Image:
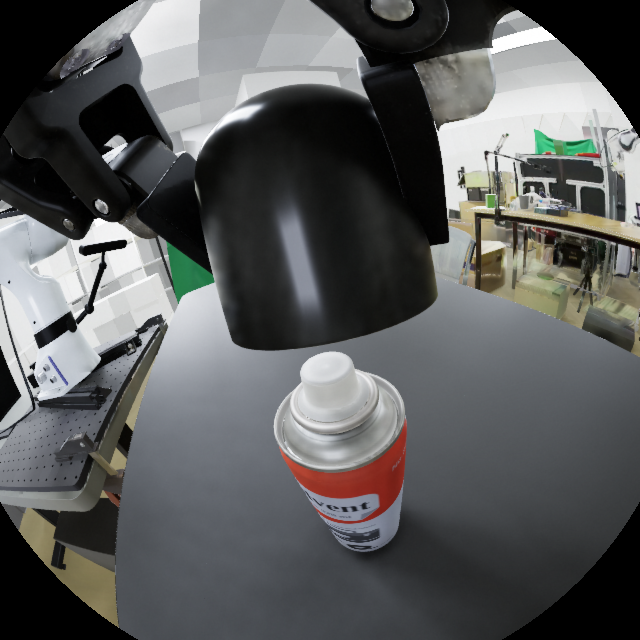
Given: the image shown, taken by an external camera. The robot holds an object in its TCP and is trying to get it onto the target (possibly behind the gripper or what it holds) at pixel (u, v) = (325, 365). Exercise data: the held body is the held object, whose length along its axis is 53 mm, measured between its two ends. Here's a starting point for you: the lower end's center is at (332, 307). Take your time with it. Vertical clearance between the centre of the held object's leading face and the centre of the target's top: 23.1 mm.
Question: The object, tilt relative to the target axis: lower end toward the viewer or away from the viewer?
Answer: Toward
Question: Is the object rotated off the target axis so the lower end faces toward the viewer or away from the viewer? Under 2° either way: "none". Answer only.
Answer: Toward
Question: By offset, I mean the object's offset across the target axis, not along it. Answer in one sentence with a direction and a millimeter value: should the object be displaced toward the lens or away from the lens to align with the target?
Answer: It should be displaced 8.4 mm away from the lens.
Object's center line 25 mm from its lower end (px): (309, 210)
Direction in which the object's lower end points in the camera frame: [0.23, 0.94, 0.25]
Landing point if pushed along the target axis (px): (346, 377)
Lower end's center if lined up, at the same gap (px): (309, 300)
